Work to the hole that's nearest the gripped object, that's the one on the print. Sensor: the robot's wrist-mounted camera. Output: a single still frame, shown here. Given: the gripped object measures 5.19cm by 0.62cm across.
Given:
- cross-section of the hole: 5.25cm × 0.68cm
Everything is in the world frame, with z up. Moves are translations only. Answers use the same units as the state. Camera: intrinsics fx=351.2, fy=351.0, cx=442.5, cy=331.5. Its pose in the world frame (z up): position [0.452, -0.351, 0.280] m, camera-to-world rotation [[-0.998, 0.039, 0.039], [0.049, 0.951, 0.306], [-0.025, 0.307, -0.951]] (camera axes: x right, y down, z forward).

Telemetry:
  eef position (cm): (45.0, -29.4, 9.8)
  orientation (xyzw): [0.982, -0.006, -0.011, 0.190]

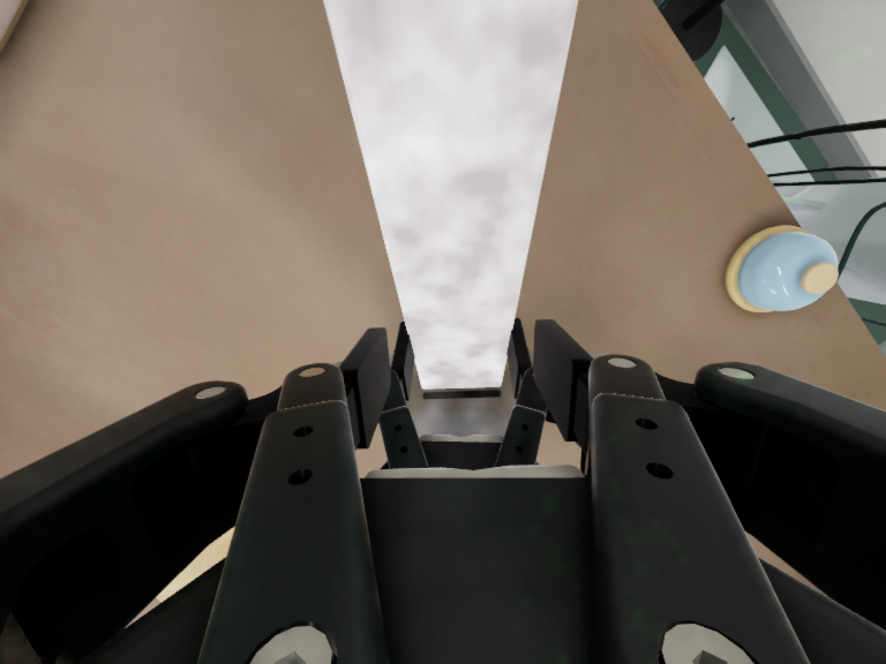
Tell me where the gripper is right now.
(45.0, -29.4, 9.8)

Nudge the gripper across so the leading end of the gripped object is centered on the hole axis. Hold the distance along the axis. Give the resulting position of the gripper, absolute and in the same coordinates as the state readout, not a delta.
(45.0, -29.4, 9.8)
